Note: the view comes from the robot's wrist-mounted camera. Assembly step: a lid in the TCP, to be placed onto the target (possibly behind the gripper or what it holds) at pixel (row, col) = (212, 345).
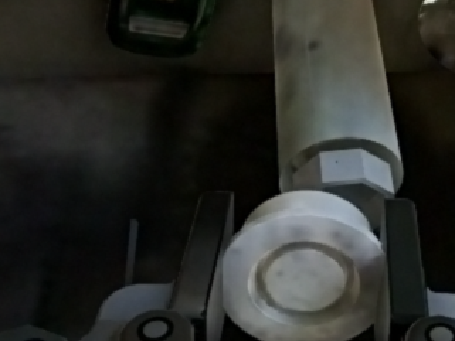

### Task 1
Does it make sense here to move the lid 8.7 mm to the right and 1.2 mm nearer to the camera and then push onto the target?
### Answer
No. Swing the lid's tail end 5 deg to the right and 14 deg further from the camera, pivoting on its leading end. Then make that move, and push it straight on.
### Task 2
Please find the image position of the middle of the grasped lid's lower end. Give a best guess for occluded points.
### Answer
(307, 243)
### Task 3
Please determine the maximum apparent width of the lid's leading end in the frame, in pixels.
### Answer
134
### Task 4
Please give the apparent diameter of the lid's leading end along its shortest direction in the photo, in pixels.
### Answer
104
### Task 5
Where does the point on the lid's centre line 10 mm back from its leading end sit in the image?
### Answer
(305, 277)
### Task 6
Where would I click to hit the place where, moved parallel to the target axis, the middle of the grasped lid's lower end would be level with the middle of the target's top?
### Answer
(305, 220)
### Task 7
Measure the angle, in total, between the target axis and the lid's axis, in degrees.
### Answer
14
